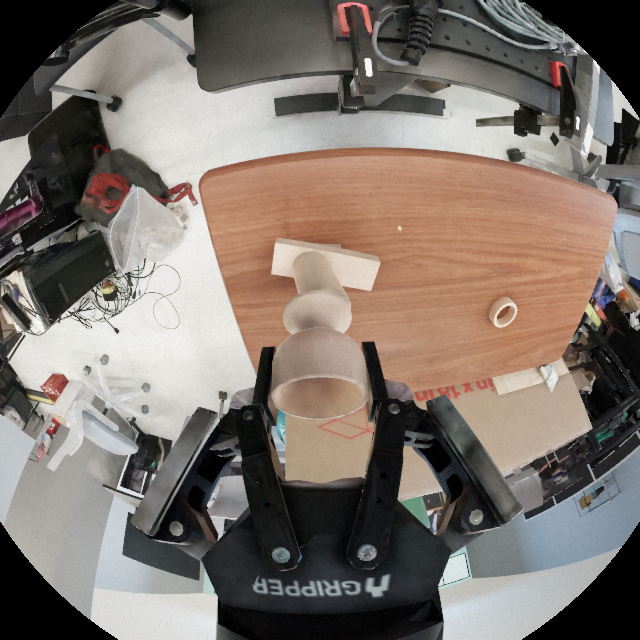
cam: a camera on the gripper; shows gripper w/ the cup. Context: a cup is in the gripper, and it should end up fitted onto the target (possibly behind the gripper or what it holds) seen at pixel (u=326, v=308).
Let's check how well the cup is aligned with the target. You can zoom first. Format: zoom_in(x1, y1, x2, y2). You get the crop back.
zoom_in(230, 220, 450, 440)
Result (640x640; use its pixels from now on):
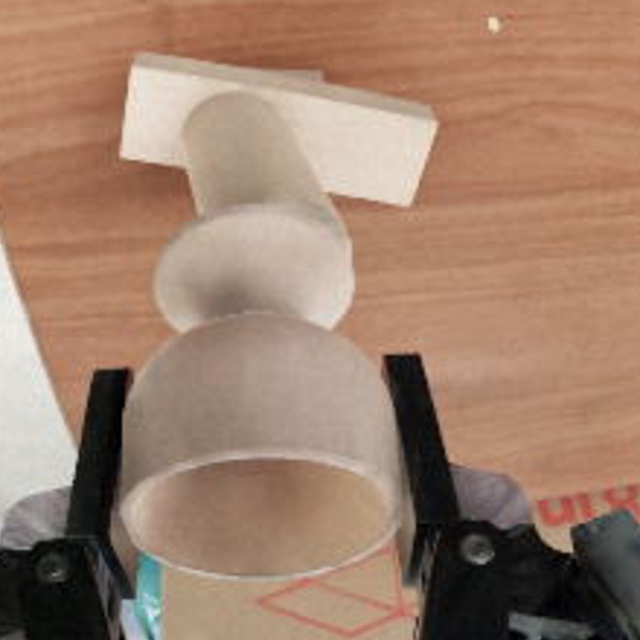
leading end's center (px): [253, 277]
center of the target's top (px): [281, 256]
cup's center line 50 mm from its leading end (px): [260, 486]
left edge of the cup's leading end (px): [156, 282]
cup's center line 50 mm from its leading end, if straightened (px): [258, 459]
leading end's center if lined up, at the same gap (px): [283, 282]
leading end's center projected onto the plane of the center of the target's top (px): [252, 251]
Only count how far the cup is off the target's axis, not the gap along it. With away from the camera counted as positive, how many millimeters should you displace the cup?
1.8 mm
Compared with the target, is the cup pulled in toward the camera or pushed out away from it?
Pulled in
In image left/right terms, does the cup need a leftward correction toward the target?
No
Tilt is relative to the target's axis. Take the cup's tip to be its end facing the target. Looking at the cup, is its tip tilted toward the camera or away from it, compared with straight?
toward
